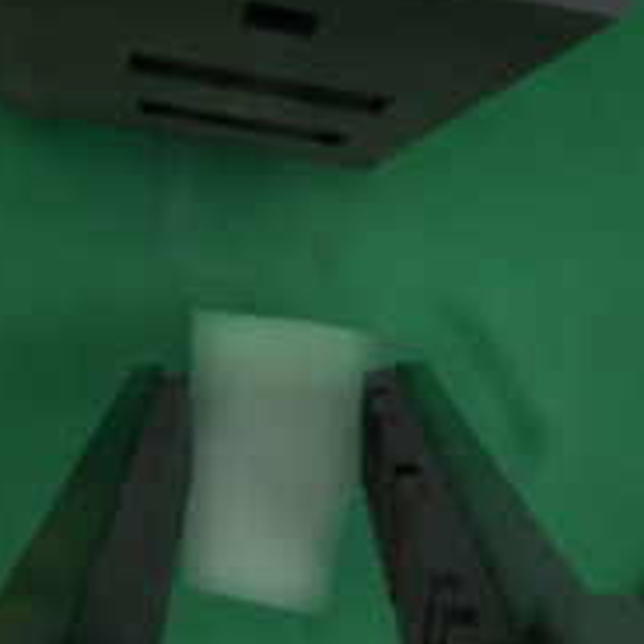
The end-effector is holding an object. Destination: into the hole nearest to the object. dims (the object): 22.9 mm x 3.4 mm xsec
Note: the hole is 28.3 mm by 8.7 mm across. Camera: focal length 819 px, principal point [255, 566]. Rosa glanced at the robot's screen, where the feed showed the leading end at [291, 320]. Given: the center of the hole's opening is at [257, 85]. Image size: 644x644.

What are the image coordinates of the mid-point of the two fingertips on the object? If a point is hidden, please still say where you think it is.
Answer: [278, 417]
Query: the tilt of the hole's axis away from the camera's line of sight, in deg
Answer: 78 degrees
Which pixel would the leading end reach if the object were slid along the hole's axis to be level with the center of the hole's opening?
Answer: [324, 94]
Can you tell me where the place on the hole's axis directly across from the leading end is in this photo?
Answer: [230, 311]
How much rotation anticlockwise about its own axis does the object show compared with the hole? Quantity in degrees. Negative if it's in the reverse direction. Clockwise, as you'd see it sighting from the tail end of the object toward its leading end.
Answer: 11
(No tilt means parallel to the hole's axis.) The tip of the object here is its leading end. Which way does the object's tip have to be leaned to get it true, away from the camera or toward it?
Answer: Toward
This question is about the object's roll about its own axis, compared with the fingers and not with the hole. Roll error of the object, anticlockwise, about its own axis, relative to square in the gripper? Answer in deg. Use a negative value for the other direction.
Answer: 5
